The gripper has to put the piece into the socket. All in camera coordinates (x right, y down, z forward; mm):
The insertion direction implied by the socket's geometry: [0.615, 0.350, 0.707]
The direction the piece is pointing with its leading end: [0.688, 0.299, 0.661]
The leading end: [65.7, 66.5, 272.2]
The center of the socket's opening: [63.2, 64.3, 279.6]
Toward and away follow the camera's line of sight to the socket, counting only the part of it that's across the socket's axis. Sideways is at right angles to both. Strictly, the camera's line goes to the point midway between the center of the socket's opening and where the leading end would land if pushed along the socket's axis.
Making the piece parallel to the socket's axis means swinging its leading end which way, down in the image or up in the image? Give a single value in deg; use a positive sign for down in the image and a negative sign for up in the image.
+4

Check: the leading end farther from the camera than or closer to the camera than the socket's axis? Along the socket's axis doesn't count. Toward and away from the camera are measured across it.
Closer

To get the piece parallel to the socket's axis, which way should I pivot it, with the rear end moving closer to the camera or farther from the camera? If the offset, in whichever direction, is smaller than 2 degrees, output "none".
Closer

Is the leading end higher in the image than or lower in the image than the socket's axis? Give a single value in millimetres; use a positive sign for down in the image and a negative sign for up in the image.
+2
